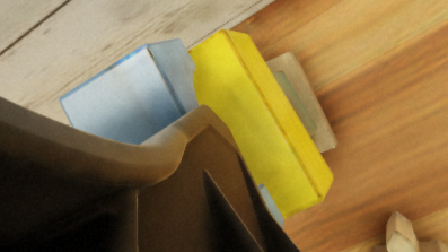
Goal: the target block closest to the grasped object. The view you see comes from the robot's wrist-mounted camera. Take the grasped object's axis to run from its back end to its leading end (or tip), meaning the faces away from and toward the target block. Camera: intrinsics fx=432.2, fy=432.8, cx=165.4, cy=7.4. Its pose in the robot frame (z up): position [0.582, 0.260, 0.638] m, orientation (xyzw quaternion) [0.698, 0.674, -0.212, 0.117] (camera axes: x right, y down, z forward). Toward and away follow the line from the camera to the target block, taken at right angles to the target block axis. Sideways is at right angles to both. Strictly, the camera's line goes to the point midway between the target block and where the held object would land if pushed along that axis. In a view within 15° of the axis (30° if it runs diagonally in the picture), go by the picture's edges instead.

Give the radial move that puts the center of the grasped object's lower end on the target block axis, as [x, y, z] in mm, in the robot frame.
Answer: [-4.1, 9.3, 0.0]
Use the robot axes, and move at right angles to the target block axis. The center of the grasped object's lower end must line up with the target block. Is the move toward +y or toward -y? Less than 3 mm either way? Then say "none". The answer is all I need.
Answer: +y
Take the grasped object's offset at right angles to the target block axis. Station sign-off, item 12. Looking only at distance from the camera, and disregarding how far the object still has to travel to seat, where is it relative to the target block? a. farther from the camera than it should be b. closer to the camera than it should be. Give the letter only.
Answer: a
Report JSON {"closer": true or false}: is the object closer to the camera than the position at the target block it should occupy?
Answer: {"closer": false}
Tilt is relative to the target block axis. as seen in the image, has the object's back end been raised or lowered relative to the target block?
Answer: it's been lowered.
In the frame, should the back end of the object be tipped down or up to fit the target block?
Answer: up
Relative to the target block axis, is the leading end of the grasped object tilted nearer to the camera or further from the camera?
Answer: further
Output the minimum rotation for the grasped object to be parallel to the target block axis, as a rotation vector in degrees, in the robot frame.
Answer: [8, -7, 0]
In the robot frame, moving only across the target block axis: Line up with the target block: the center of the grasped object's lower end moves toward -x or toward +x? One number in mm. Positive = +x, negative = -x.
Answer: -4.1
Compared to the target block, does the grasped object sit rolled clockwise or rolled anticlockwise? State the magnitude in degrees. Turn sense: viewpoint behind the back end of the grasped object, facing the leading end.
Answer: 2° clockwise
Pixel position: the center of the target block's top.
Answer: (231, 128)
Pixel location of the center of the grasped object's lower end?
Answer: (189, 146)
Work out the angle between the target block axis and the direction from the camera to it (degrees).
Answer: 20
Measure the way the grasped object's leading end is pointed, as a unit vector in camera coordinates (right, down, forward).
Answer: [0.32, 0.01, 0.95]
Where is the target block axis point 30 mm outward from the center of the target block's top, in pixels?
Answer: (195, 143)
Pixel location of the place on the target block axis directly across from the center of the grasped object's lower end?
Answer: (218, 134)
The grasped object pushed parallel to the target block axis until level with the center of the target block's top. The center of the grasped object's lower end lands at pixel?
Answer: (205, 140)
